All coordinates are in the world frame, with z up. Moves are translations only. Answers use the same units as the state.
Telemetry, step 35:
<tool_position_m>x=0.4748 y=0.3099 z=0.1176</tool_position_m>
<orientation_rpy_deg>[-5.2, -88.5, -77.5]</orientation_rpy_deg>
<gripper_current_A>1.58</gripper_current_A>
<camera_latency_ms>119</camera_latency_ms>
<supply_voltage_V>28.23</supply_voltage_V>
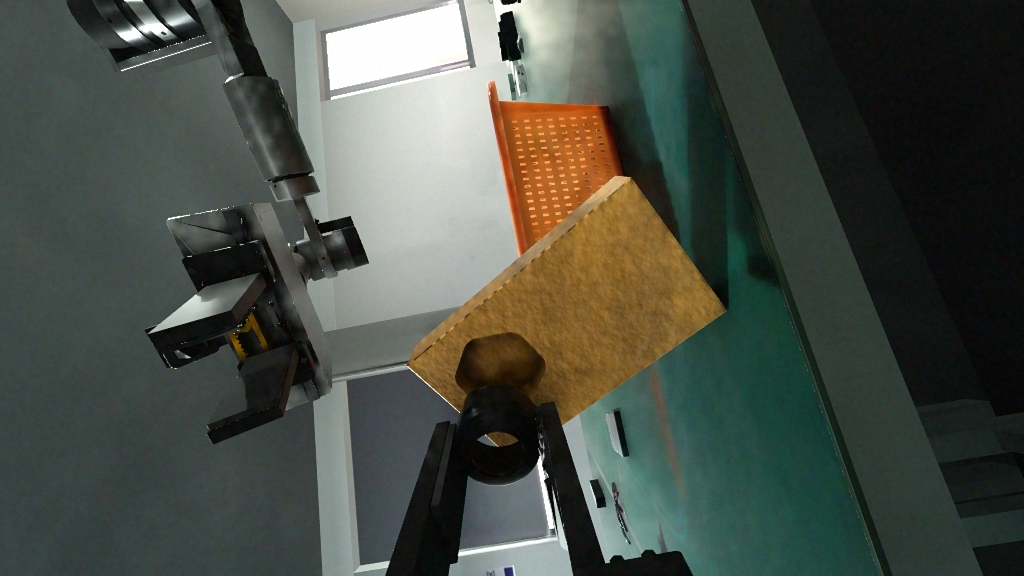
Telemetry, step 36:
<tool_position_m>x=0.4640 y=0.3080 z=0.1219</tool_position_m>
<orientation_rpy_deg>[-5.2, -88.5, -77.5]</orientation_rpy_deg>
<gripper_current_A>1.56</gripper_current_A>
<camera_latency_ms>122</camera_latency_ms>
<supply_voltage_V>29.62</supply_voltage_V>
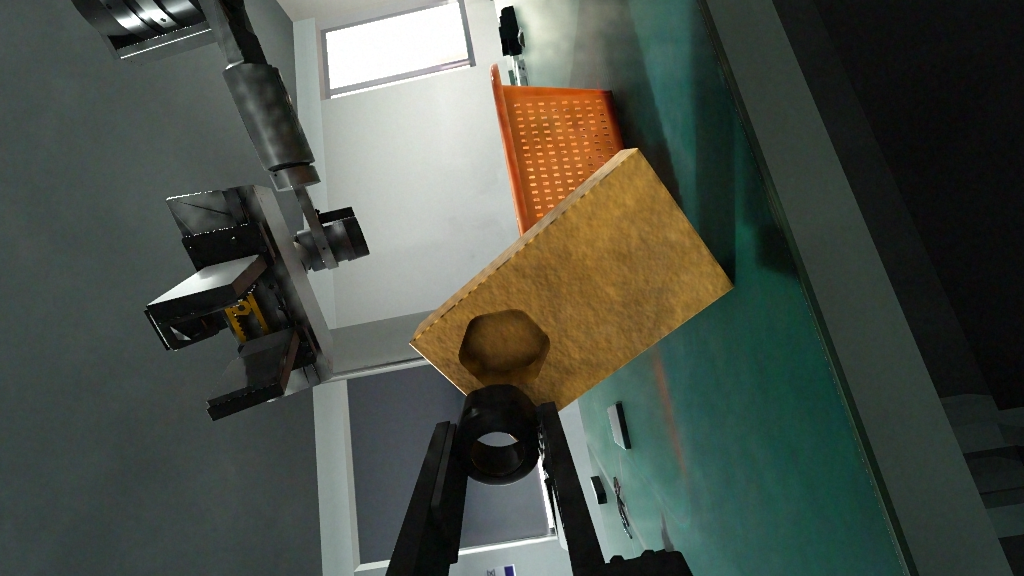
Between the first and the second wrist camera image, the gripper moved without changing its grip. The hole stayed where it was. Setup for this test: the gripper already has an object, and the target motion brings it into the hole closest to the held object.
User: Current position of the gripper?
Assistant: x=0.4640 y=0.3080 z=0.1219
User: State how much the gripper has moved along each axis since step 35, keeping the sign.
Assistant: x=-0.0108 y=-0.0019 z=0.0043
